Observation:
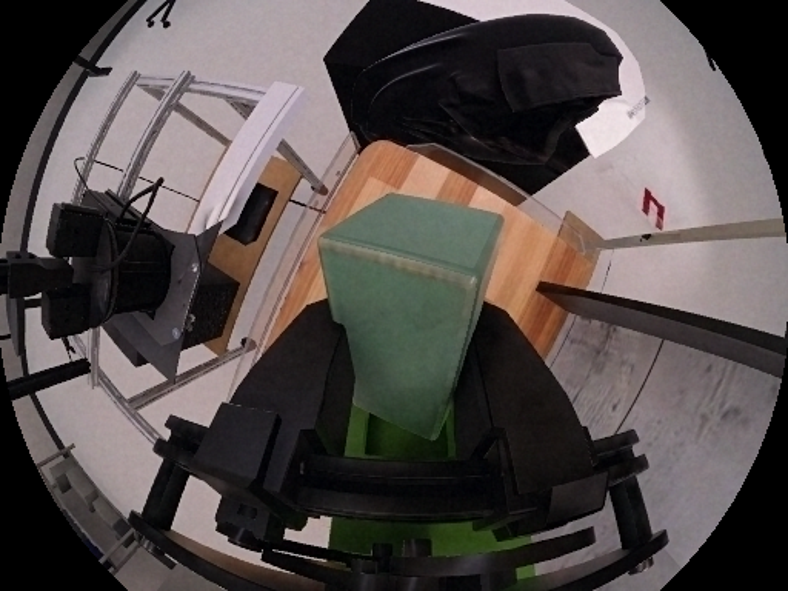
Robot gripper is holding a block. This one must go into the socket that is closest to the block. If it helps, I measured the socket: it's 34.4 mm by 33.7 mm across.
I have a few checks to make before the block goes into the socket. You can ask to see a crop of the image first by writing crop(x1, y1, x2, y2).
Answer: crop(220, 150, 610, 540)
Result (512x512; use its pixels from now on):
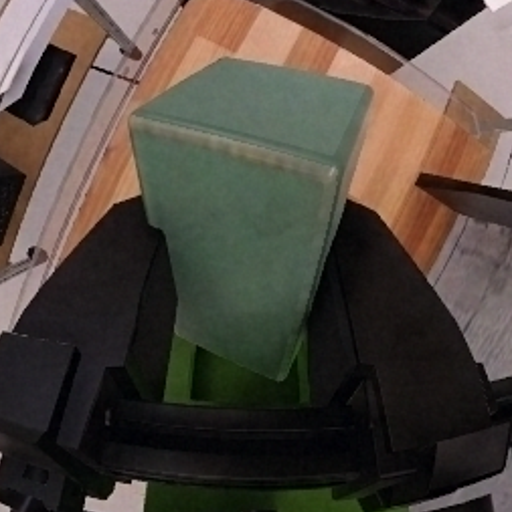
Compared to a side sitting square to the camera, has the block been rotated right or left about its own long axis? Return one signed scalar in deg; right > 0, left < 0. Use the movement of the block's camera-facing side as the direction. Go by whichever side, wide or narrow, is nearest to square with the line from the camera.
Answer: -21.5
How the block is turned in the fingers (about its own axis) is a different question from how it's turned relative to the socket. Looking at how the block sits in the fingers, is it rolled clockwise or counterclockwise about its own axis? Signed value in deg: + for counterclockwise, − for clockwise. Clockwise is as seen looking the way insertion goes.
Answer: -24.7
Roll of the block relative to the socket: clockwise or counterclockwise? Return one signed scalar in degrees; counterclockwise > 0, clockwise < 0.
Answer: -25.3
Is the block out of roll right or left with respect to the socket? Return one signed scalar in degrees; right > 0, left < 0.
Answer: -25.3
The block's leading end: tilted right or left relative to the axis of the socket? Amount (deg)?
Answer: Right, 0.9 deg
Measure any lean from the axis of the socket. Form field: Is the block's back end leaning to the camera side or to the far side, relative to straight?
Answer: The back end leans 2.8° to the camera side.
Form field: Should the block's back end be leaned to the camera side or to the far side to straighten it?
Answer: The back end should be leaned 2.8° to the far side.
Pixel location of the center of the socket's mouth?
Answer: [248, 352]
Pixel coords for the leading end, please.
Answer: [251, 317]
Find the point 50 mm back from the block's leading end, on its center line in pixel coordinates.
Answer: [262, 156]
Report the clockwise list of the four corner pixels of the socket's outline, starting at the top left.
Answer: [196, 305], [299, 308], [308, 402], [185, 399]
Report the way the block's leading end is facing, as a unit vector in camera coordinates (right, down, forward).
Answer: [0.01, 0.78, 0.63]
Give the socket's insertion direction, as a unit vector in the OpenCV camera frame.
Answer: [-0.01, 0.80, 0.59]
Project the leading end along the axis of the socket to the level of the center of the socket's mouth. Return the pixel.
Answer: [247, 351]
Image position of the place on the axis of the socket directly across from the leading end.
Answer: [252, 318]
